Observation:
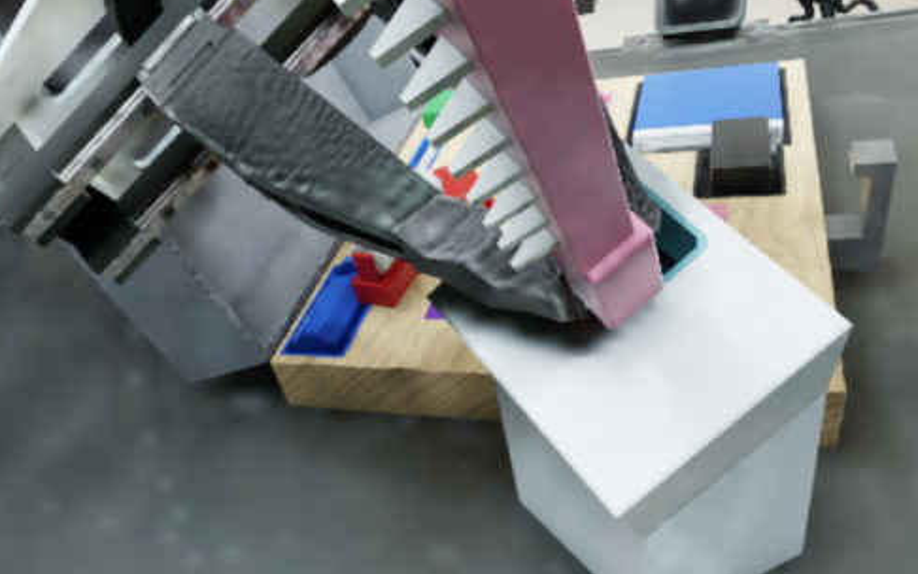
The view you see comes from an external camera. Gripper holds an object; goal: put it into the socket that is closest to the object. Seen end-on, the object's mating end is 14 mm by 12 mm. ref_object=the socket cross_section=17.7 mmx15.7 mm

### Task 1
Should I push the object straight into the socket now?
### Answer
No. Shift the object 6 mm to the right and 8 mm away from the viewer. Then guide it straight in.

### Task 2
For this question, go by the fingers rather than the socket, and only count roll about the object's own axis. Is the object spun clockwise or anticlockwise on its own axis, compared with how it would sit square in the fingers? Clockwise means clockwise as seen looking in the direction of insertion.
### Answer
Clockwise
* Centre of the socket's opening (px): (631,240)
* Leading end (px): (612,283)
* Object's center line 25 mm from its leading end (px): (590,225)
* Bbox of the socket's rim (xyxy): [566, 182, 702, 302]
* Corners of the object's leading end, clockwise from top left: (560,280), (612,236), (667,288), (613,333)
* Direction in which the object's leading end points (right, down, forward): [0.40, 0.29, 0.87]
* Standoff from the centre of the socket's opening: 2 mm
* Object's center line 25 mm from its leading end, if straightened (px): (588,224)
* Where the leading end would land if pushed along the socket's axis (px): (614,288)
